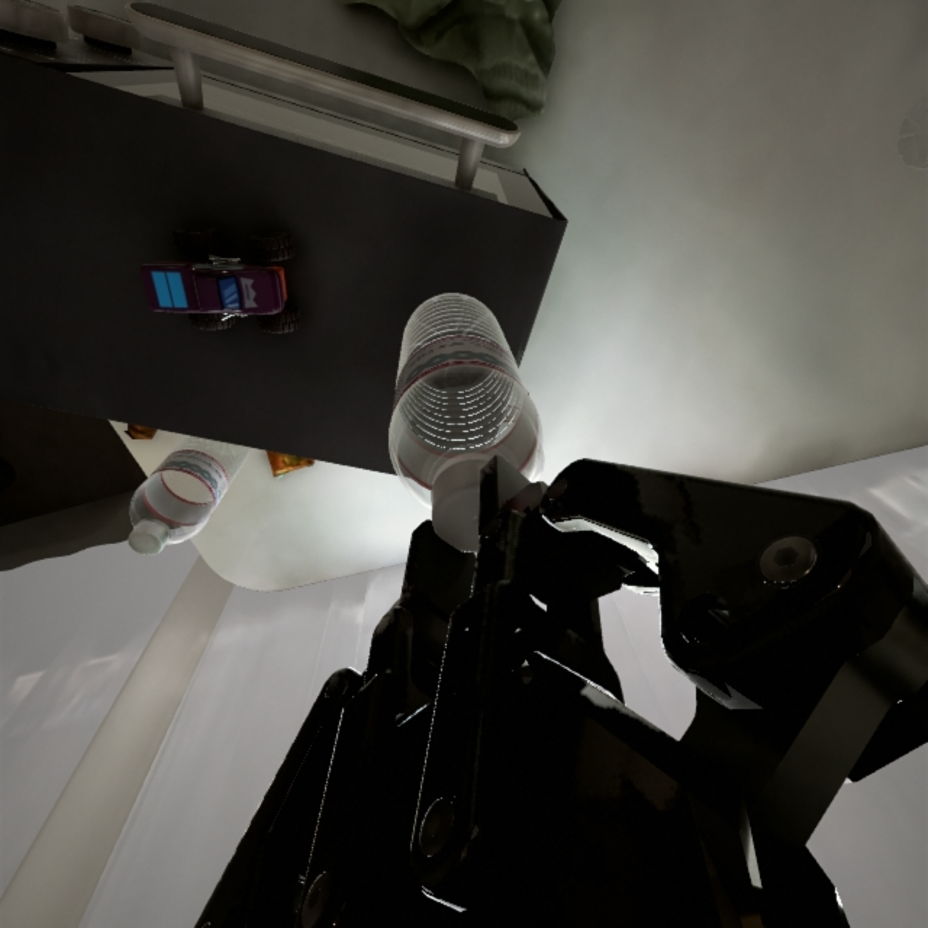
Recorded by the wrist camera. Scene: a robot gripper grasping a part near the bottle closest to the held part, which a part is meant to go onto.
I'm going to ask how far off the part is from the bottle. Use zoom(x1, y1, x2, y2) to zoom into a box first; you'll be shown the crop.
zoom(400, 390, 560, 550)
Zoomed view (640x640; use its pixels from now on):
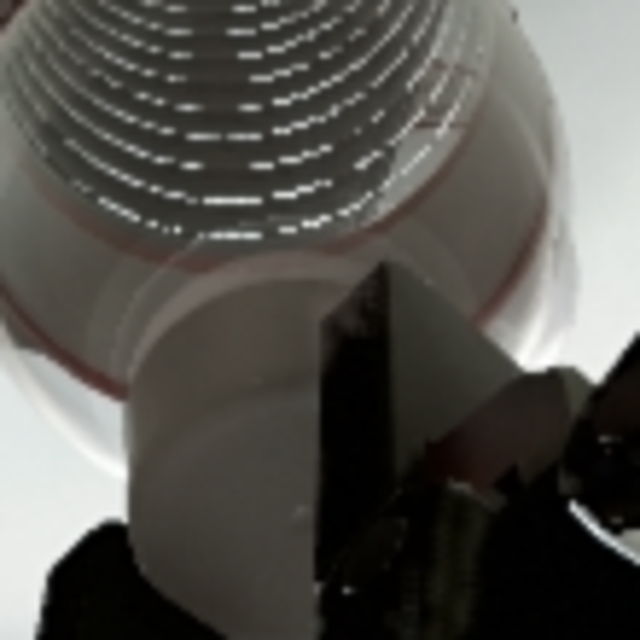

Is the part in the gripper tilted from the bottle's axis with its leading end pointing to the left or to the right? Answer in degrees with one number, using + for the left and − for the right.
0

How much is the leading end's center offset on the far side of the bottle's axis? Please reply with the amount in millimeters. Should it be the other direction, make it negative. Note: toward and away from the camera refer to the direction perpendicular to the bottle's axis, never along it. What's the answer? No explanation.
-7.1

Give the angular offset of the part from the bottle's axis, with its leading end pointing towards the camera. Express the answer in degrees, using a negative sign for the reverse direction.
-1
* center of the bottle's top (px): [289, 398]
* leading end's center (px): [293, 426]
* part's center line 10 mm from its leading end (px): [301, 499]
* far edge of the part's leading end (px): [310, 561]
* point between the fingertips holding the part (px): [318, 489]
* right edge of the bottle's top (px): [450, 378]
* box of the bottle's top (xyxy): [128, 257, 448, 528]
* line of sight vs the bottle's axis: 34 degrees
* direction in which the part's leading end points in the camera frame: [-0.05, -0.50, 0.87]
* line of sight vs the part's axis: 34 degrees
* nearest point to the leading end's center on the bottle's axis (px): [301, 497]
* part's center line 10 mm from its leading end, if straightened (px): [302, 499]
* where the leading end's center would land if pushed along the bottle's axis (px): [281, 330]
